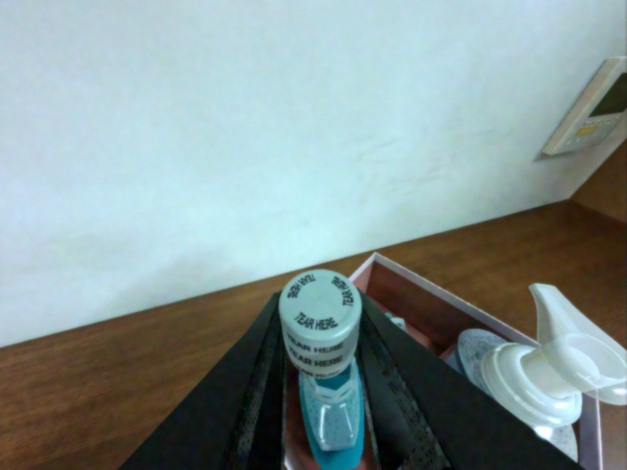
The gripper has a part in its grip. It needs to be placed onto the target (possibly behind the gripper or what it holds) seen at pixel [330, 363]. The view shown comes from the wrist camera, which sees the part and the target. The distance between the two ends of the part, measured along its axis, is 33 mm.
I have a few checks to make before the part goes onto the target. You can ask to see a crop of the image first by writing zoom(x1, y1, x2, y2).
zoom(200, 290, 380, 470)
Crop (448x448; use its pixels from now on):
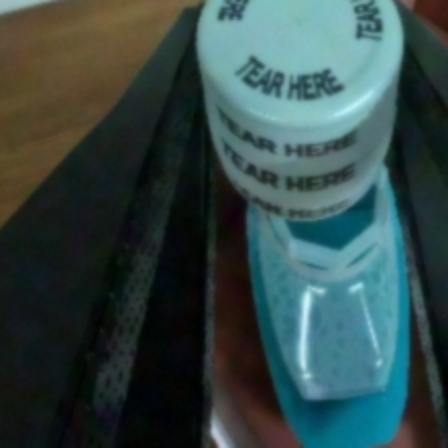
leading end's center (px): (301, 125)
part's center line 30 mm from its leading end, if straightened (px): (299, 46)
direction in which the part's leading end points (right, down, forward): [0.03, 0.80, 0.60]
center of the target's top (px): (326, 182)
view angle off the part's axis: 26°
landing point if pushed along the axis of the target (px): (302, 162)
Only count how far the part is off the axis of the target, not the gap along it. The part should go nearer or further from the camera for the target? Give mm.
Nearer, 3.5 mm.
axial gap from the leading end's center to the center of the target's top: 20.2 mm
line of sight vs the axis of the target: 16°
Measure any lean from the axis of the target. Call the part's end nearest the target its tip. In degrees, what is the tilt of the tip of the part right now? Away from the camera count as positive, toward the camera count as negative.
-5°
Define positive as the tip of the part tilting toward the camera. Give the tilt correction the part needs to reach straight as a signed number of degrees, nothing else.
-5
